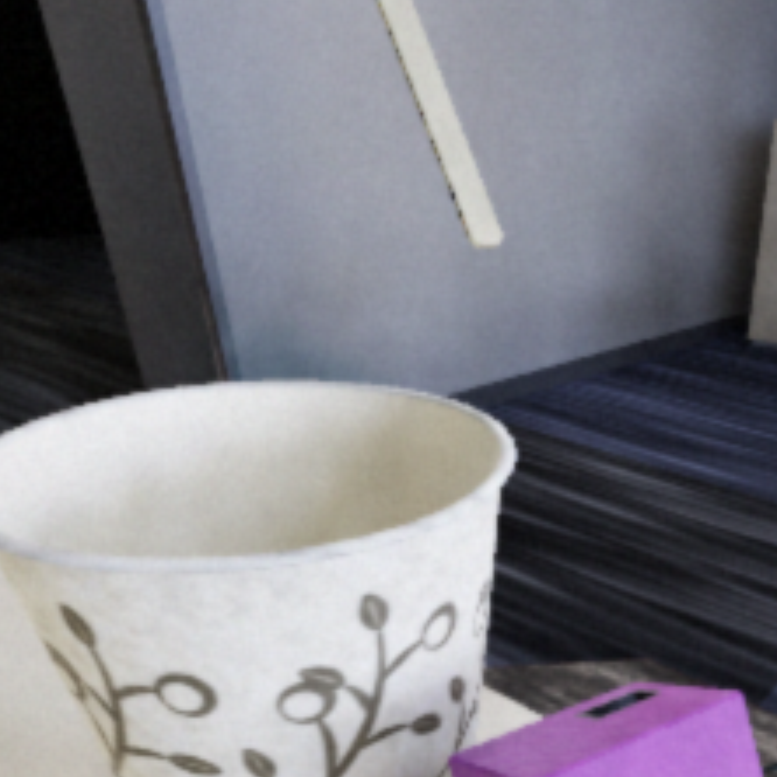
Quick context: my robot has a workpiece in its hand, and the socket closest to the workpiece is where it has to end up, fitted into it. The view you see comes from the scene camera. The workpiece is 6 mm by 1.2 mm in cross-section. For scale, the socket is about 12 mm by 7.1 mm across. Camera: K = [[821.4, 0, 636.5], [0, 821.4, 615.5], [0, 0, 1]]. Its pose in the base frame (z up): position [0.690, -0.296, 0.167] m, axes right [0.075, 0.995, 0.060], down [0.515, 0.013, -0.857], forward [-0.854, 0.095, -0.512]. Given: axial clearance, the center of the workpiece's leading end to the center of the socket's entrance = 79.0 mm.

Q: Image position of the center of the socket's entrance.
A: (618, 703)

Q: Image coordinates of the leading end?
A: (488, 246)

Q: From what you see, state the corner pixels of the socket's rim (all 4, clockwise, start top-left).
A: (580, 713), (635, 691), (657, 693), (600, 717)

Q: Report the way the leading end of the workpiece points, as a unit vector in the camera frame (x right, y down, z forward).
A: [0.36, 0.93, -0.03]

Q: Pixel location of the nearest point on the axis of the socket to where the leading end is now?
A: (498, 244)

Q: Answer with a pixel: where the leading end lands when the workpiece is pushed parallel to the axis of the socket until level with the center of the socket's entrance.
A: (610, 706)

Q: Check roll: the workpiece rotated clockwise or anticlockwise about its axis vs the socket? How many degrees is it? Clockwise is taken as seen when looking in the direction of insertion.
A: Can't tell exactly from this view: somewhere between 9° clockwise and 35° anticlockwise. I'd look again from closer, or from another side.

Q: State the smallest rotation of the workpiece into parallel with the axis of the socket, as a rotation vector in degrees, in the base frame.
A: [-7, 9, 0]

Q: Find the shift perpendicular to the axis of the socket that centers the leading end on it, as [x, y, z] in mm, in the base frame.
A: [-0.6, 1.5, 0.2]

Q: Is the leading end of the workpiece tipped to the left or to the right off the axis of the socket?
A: right

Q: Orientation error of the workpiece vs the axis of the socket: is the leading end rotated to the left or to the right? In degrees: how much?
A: right, 6°

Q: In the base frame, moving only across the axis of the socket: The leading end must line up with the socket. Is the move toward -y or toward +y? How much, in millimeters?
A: +y, 1.5 mm

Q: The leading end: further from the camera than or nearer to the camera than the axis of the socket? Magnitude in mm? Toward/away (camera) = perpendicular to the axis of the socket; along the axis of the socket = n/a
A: Hard to tell from this view: somewhere between 9.0 mm nearer and 3.0 mm further. A closer look or another angle would help.

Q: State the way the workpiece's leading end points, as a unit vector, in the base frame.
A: [0.53, 0.37, -0.76]

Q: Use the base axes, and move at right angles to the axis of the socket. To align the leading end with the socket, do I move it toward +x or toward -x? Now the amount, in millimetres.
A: Can't tell exactly from this view: somewhere between 7.0 mm -x and 4.0 mm +x. I'd look again from closer, or from another side.
